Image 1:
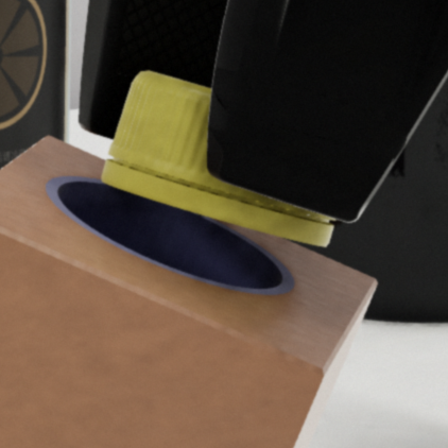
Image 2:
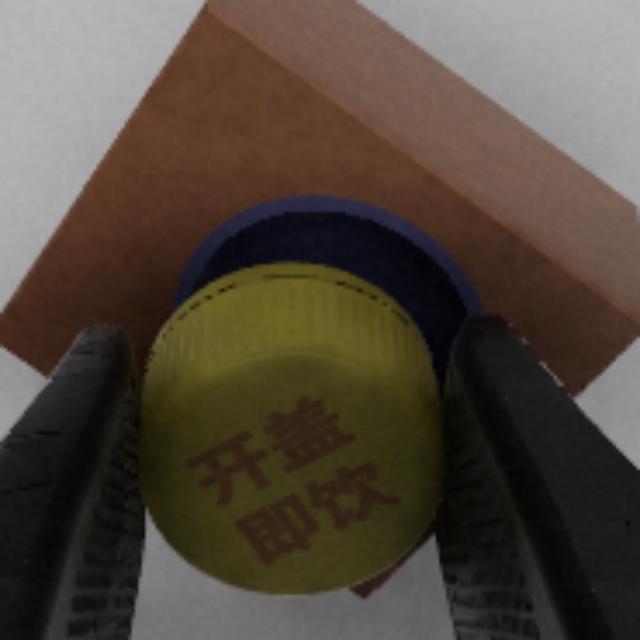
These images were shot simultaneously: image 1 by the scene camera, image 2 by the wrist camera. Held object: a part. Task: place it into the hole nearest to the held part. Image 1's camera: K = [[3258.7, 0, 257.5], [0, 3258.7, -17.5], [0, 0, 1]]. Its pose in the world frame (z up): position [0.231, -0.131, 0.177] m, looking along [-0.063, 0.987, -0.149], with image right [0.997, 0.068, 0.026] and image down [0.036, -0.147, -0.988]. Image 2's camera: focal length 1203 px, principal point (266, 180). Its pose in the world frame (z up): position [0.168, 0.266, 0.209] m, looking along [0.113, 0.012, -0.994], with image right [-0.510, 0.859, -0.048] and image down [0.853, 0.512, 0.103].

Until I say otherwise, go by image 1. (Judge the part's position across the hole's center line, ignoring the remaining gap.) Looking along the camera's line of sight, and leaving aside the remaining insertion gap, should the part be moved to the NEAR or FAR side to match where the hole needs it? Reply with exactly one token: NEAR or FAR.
FAR
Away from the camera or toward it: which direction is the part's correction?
Away from the camera.
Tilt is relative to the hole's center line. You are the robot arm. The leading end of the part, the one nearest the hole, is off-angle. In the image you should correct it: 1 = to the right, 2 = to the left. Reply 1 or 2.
2
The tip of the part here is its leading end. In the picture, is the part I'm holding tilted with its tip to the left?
No
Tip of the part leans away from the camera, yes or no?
No
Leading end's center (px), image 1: (214, 213)
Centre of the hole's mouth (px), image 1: (170, 234)
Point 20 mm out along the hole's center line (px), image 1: (227, 95)
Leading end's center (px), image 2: (289, 389)
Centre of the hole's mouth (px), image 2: (327, 343)
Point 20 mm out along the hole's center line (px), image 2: (289, 454)
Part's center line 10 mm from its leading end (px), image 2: (291, 447)
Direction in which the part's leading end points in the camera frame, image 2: [0.00, -0.40, 0.92]
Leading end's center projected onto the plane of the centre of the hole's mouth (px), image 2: (299, 364)
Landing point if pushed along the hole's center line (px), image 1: (199, 248)
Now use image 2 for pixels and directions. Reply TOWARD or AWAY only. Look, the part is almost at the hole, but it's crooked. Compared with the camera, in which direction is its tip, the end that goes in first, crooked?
AWAY
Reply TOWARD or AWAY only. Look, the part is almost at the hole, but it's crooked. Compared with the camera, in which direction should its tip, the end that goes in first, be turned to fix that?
TOWARD
